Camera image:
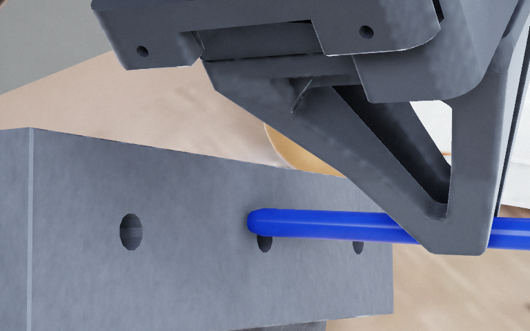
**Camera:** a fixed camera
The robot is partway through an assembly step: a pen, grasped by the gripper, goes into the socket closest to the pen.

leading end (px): [252, 221]
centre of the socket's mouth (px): [264, 237]
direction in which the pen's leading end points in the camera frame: [-0.86, -0.01, 0.52]
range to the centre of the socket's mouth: 29.8 cm
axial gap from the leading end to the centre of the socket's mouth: 1.0 mm
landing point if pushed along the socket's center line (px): [249, 221]
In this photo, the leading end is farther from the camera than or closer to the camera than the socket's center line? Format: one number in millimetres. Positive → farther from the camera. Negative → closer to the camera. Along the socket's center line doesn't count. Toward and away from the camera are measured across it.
-8.0
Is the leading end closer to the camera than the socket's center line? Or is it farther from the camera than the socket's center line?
closer
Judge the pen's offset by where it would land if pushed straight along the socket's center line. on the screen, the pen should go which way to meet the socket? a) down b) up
a
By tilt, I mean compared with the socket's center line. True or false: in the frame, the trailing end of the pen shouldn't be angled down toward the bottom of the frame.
True
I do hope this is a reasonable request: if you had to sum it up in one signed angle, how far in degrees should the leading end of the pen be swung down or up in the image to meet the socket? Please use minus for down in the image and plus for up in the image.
-4°
